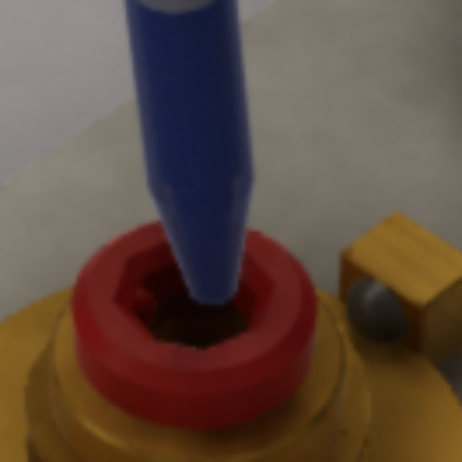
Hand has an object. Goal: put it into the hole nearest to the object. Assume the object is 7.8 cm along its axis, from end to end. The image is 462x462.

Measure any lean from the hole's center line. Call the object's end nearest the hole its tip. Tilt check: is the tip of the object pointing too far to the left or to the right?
right

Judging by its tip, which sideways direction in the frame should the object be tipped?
Left

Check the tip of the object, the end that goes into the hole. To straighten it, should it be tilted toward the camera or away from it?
Away from it

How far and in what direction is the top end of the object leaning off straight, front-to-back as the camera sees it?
3.1° away from the camera

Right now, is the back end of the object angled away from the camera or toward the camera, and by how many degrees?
Away from the camera, 3.1 degrees

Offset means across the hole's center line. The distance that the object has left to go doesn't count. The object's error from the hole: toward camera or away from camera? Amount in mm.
Toward camera, 1 mm.

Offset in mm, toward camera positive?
1 mm

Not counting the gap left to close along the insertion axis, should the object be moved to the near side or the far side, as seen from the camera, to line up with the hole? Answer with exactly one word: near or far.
far

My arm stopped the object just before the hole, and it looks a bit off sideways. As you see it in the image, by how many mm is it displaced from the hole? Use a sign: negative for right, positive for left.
-1 mm

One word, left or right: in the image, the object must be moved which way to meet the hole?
left

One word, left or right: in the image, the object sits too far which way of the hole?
right
